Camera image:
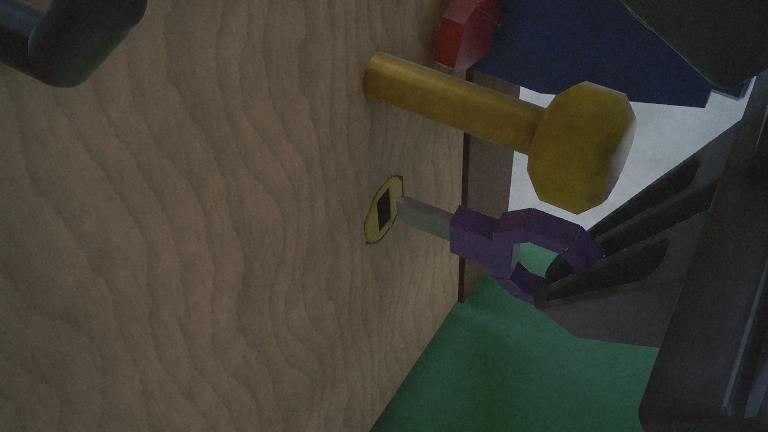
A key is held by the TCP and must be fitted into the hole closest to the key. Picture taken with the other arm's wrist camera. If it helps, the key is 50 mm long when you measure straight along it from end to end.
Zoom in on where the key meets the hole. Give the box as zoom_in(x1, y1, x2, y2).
zoom_in(330, 90, 560, 320)
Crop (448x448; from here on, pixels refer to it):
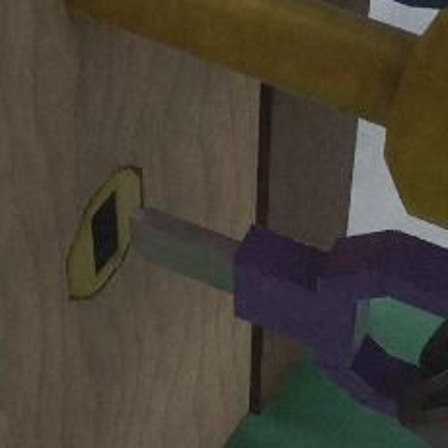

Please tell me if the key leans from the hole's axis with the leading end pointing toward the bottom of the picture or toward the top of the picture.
Down

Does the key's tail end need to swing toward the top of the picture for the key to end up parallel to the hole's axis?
No

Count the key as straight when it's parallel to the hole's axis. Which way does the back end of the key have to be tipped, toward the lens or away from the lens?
Toward the lens

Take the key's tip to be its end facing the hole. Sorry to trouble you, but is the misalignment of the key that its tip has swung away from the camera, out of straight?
No

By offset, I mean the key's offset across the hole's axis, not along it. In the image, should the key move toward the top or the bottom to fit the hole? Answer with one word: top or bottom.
bottom

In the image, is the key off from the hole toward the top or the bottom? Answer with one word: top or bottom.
top

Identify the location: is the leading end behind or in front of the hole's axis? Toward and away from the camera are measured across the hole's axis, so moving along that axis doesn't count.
In front

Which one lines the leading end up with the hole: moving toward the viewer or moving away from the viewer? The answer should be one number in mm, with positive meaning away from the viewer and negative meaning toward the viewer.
8

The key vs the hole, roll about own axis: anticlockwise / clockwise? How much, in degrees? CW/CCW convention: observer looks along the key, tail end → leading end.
Anticlockwise, 12°
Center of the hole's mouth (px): (105, 233)
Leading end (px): (130, 227)
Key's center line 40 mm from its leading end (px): (433, 345)
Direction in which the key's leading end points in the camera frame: [-0.89, -0.35, 0.29]
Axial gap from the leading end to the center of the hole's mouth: 6 mm
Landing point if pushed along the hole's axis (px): (89, 209)
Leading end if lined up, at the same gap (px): (144, 251)
